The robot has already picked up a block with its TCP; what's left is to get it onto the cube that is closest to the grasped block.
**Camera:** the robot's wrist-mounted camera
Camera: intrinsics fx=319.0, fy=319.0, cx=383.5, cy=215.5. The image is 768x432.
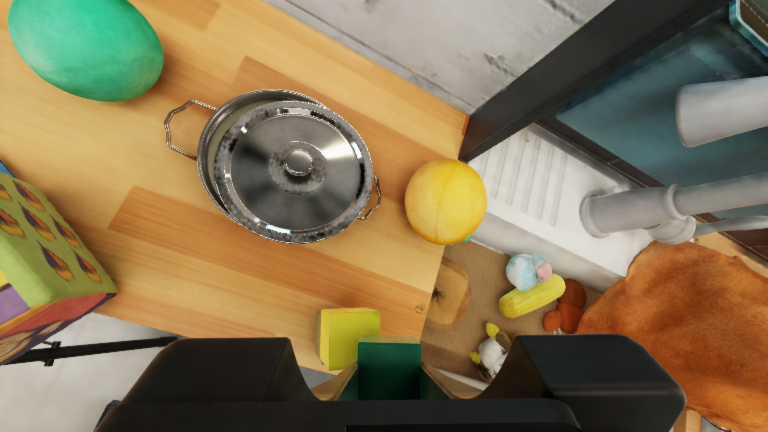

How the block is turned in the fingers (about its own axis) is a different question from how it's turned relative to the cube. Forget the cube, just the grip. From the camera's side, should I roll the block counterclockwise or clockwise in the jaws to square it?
counterclockwise
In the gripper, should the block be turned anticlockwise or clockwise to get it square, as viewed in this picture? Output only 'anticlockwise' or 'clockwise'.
anticlockwise
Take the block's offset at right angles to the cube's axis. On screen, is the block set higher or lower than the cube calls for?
lower
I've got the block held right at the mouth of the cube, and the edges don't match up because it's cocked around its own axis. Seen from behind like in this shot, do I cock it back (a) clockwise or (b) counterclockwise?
b
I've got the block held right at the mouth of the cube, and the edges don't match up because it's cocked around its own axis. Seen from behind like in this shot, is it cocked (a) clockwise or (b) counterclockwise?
a
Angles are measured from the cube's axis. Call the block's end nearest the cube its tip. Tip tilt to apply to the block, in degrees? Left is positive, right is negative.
+20°
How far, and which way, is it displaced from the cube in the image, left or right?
15.8 mm right
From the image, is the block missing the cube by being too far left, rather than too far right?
No
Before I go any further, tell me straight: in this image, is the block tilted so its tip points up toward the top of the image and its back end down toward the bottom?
No
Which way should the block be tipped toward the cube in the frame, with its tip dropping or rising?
rising
